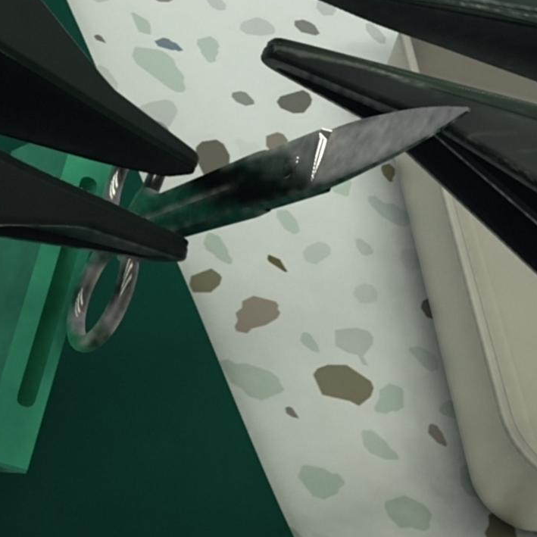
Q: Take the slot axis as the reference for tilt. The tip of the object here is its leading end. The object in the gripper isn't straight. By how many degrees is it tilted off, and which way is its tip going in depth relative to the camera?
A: 2°, tip away from the camera
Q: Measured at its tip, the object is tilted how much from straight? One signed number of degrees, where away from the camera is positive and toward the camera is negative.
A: +2°
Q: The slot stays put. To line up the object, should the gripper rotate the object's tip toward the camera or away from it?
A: Rotate the tip 2° toward the camera.
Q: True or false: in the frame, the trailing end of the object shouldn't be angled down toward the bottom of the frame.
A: False
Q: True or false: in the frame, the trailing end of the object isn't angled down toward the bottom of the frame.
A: True
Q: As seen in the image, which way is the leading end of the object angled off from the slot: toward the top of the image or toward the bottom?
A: bottom
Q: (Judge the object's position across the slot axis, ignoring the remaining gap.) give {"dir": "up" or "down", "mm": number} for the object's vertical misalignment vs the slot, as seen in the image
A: {"dir": "up", "mm": 8.4}
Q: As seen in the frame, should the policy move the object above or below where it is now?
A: Below
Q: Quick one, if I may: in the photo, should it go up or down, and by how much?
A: Down, 8.4 mm
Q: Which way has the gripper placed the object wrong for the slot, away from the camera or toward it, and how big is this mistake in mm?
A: Away from the camera, 8.9 mm.
